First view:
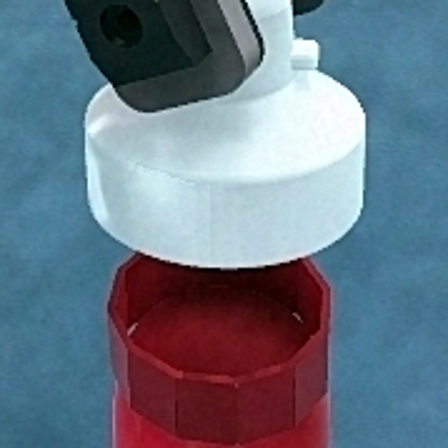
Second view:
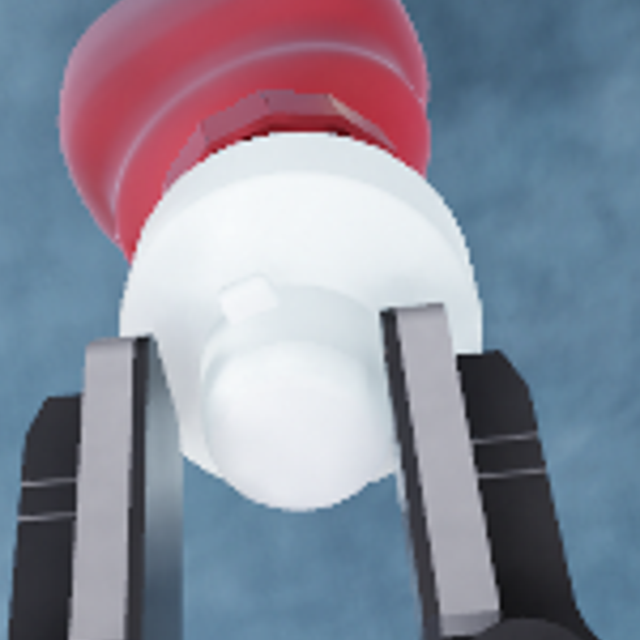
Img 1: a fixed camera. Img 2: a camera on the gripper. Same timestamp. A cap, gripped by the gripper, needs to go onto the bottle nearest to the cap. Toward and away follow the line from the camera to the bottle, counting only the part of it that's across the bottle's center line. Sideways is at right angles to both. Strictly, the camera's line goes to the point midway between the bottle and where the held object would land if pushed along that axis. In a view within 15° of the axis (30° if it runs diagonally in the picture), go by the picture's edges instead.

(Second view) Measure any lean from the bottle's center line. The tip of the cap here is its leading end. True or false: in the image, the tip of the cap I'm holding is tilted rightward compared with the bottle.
True

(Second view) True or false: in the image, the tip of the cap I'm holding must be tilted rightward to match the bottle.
False

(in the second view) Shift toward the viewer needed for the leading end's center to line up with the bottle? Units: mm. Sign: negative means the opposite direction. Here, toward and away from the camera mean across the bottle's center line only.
-1.0

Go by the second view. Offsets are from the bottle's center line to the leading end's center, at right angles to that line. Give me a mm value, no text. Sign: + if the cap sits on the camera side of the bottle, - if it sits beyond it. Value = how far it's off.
1.0
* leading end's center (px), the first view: (223, 194)
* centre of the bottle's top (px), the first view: (218, 297)
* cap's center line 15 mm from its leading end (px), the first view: (222, 107)
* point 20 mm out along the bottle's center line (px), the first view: (215, 200)
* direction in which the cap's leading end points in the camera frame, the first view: [0.05, 0.94, 0.35]
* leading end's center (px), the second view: (299, 291)
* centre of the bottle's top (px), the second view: (294, 240)
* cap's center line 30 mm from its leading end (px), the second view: (297, 412)
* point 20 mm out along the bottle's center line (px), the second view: (315, 293)
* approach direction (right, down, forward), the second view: [-0.05, -0.39, 0.92]
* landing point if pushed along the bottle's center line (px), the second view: (280, 239)
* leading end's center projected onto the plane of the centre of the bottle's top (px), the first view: (226, 291)
